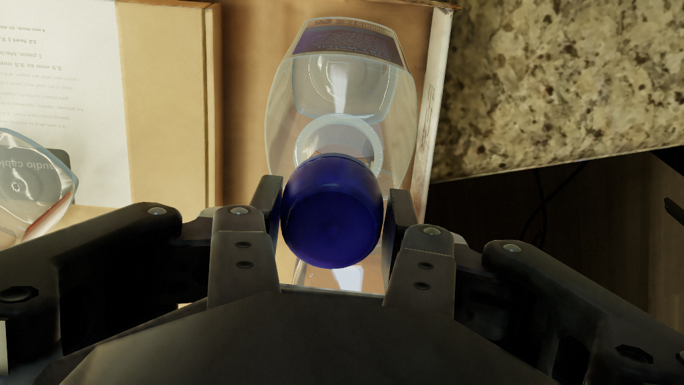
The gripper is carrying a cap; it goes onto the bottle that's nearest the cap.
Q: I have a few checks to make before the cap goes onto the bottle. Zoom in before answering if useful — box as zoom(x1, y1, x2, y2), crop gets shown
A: zoom(260, 110, 420, 270)
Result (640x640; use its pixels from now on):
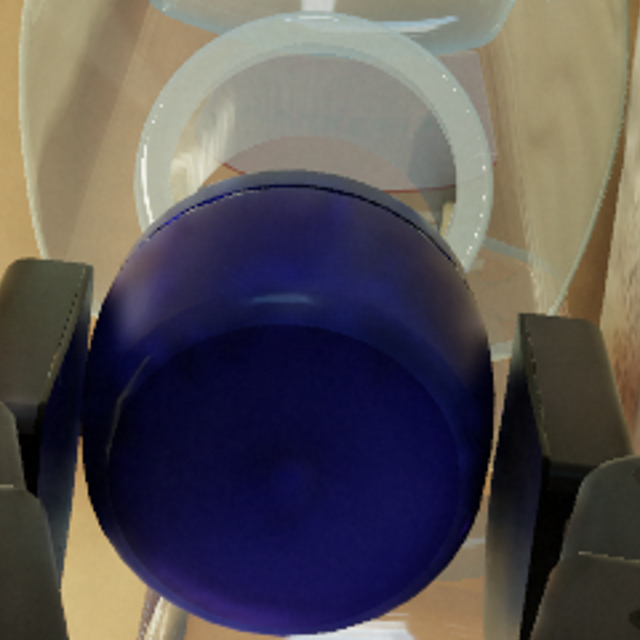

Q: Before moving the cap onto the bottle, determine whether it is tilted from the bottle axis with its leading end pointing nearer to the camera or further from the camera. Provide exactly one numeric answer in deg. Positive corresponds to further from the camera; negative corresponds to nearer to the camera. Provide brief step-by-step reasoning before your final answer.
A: Leading end at (292, 337)
20 mm back along its center line: (284, 466)
If it were straight, that would be at (283, 448)
The difference has a component of 17.6 px further from the camera
At about 12.42 px/mm, that's 17.6 / 12.42 = 1.4 mm
Its rear end leans asin(1.4 / 20) = 4° that way, so its leading end points nearer to the camera
Answer: -4

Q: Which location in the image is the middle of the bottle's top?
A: (308, 263)

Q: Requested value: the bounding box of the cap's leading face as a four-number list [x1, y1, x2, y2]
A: [105, 164, 480, 497]

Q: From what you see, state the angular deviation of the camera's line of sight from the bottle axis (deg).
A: 22°

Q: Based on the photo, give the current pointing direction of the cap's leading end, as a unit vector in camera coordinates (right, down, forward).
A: [0.02, -0.46, 0.89]

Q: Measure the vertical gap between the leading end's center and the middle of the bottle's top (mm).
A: 14.6 mm

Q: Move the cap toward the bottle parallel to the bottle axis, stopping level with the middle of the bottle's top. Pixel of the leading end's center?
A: (298, 268)
